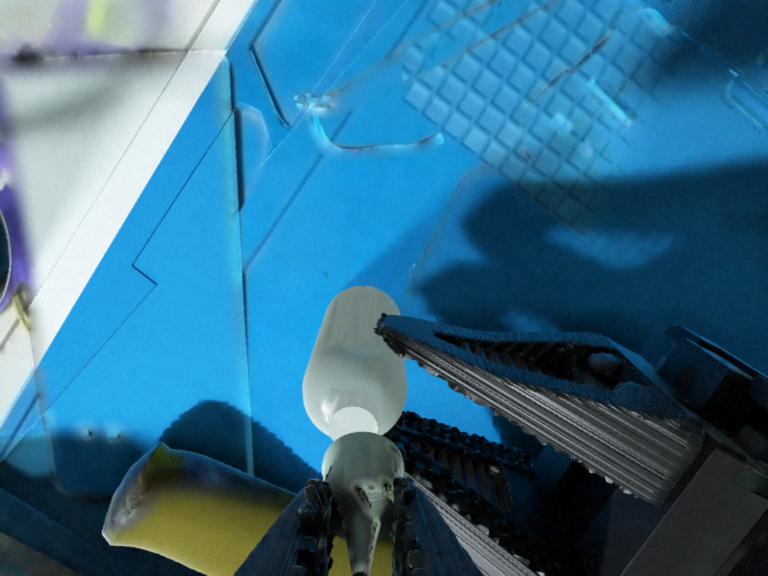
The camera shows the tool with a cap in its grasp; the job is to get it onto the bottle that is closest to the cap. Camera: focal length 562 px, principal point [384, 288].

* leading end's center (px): [363, 464]
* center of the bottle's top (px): [353, 428]
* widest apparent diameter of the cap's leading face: 81 px
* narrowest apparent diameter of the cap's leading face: 65 px
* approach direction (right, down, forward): [0.00, -0.26, 0.96]
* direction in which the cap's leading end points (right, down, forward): [-0.01, -0.39, 0.92]
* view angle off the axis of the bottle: 29 degrees
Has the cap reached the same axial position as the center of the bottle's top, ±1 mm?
no
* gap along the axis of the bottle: 21 mm
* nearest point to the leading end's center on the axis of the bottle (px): [347, 485]
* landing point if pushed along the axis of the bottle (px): [366, 410]
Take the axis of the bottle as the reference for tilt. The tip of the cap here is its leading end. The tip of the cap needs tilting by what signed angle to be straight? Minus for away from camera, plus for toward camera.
-8°
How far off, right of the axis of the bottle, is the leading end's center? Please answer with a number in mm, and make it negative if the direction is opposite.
3
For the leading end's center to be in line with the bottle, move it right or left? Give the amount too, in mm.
3 mm left
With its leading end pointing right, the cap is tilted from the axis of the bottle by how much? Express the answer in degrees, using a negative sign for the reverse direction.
-1
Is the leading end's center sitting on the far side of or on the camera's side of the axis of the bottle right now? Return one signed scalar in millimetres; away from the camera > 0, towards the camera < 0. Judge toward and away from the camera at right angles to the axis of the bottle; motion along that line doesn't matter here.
-5
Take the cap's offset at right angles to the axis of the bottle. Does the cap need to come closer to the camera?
No.
